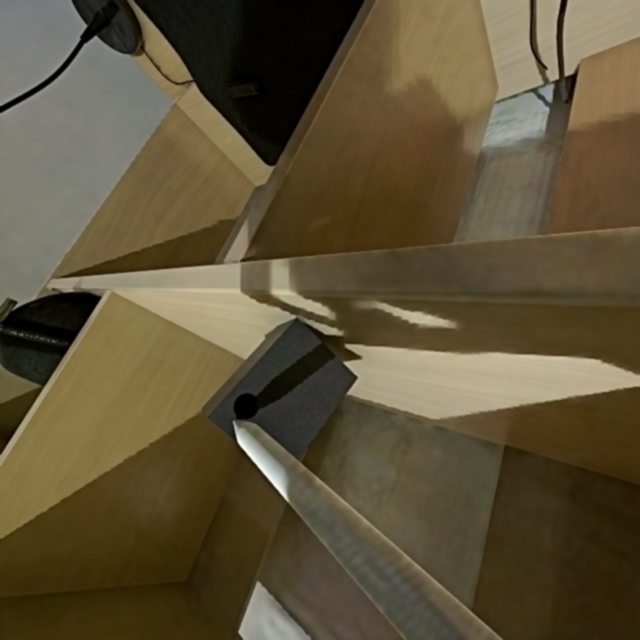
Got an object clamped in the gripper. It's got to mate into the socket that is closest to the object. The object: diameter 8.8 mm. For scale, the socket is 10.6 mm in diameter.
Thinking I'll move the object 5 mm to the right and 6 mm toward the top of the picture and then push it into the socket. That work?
Not yet. Swing the object's rear end 8 degrees to the left and 9 degrees toward the top of the picture, pivoting on its leading end. Then make that move, and guide it straight in.
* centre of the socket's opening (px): [246, 406]
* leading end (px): [235, 421]
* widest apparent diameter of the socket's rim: 27 px
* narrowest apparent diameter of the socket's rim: 25 px
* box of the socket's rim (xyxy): [233, 393, 259, 419]
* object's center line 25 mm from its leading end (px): [256, 443]
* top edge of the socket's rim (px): [247, 393]
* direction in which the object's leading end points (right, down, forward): [-0.52, -0.03, 0.85]
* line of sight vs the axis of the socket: 13 degrees
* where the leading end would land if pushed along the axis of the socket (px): [234, 420]
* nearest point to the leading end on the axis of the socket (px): [247, 406]
